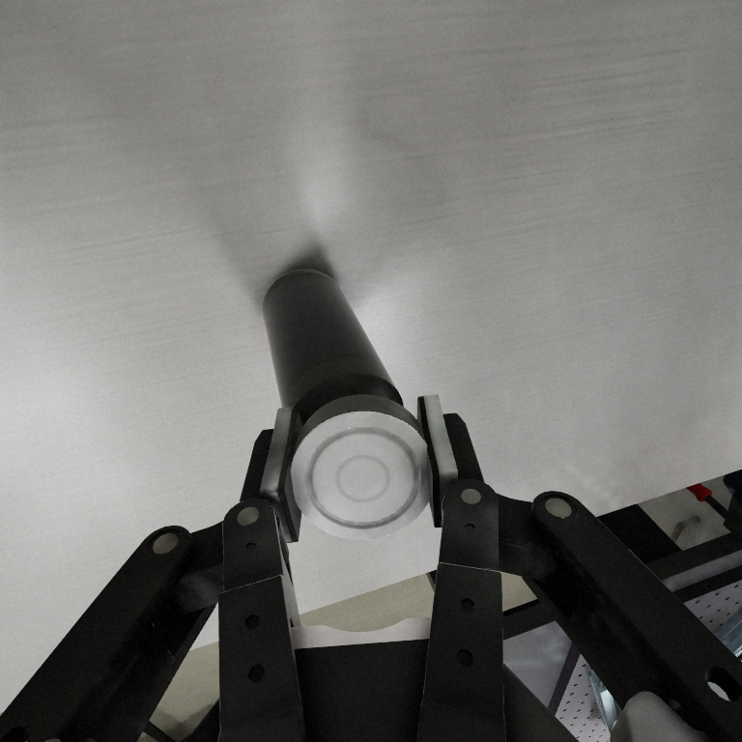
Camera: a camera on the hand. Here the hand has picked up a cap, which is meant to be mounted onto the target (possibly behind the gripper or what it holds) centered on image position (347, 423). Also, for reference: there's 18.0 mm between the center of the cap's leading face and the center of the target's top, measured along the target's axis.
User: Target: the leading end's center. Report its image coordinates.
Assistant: [362, 456]
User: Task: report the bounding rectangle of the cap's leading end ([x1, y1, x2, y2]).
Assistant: [295, 394, 428, 513]
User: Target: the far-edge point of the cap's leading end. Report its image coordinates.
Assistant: [379, 511]
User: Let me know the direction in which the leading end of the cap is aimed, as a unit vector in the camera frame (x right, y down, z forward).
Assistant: [-0.03, -0.31, 0.95]
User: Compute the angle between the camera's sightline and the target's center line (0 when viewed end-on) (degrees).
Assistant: 43°
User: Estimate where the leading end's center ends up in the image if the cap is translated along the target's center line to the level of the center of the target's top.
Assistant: [348, 419]
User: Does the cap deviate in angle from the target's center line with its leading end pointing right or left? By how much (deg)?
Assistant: Right, 9°
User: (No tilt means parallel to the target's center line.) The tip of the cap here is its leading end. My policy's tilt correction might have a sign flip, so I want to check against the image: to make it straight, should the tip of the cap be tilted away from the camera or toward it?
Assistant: The tip should be tilted toward the camera.
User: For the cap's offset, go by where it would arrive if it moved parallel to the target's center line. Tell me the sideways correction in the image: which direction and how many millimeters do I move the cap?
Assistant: Left, 0.6 mm
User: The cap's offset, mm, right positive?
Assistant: 0.6 mm
